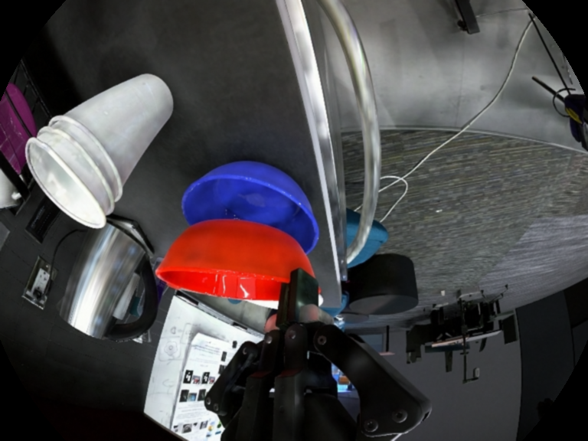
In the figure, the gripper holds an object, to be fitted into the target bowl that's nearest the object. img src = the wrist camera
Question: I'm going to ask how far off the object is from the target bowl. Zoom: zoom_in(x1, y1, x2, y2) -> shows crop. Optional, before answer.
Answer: zoom_in(130, 110, 390, 370)
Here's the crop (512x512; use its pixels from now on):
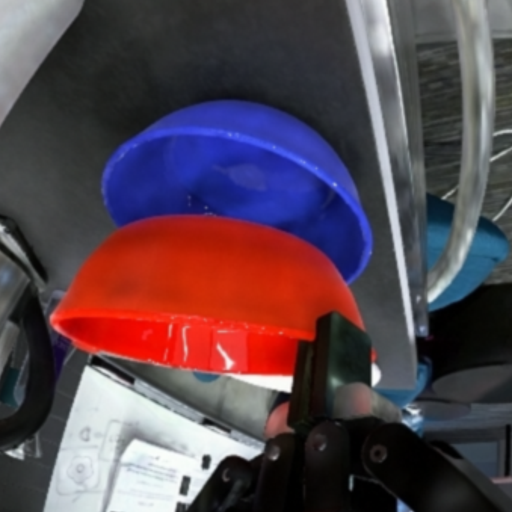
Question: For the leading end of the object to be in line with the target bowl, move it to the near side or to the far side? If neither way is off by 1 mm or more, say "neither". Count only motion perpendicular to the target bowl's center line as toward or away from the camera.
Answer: far side
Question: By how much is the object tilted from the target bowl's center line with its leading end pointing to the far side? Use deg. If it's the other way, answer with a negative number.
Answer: -7.3
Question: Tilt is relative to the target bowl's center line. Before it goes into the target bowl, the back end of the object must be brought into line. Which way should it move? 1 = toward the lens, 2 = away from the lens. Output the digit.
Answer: 1
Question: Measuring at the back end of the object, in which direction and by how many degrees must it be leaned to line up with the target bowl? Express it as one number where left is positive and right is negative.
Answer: +9.7°
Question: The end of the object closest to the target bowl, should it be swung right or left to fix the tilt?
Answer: It should be swung right.
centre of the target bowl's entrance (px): (229, 236)
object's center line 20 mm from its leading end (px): (216, 303)
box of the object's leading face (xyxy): [113, 211, 330, 294]
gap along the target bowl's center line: 18.6 mm
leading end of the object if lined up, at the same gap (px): (219, 268)
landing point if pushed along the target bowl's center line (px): (230, 229)
